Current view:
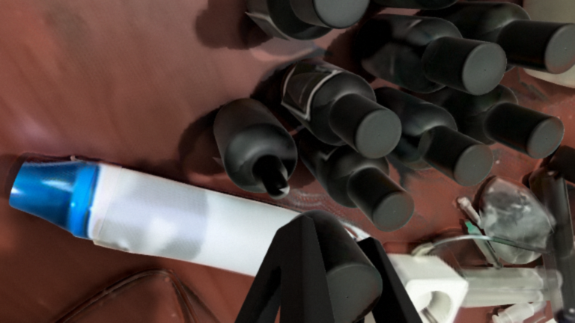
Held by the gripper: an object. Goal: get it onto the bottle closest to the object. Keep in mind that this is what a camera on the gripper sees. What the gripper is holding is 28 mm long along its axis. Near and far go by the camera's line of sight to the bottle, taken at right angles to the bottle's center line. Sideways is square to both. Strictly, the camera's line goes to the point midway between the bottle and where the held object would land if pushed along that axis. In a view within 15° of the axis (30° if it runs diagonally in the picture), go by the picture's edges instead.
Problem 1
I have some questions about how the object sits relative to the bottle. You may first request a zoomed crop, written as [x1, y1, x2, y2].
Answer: [240, 133, 430, 323]
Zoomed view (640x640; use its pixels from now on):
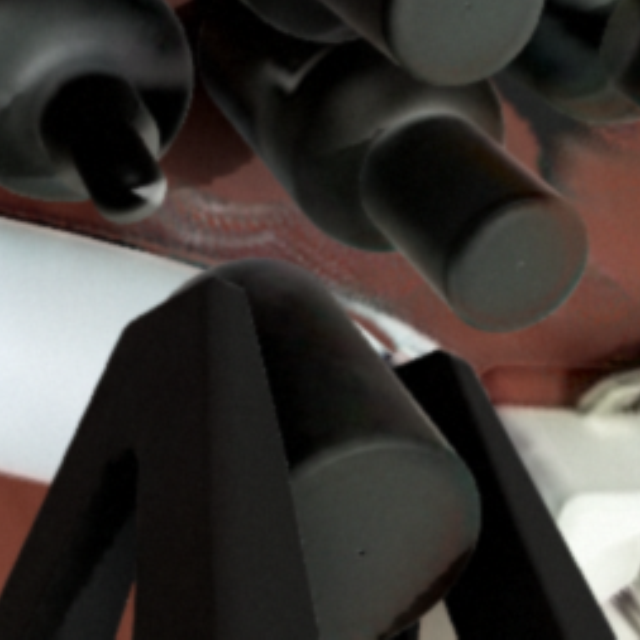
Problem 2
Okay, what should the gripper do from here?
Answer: It's lined up and straight, so guide it straight on.
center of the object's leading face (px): [238, 350]
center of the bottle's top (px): [129, 189]
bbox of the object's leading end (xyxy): [133, 255, 339, 440]
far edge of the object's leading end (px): [279, 422]
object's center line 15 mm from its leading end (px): [296, 446]
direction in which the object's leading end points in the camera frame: [-0.28, -0.37, 0.88]
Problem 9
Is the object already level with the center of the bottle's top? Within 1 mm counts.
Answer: no
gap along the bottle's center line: 33.3 mm
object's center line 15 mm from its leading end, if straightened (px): [295, 447]
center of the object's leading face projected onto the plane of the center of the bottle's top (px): [147, 193]
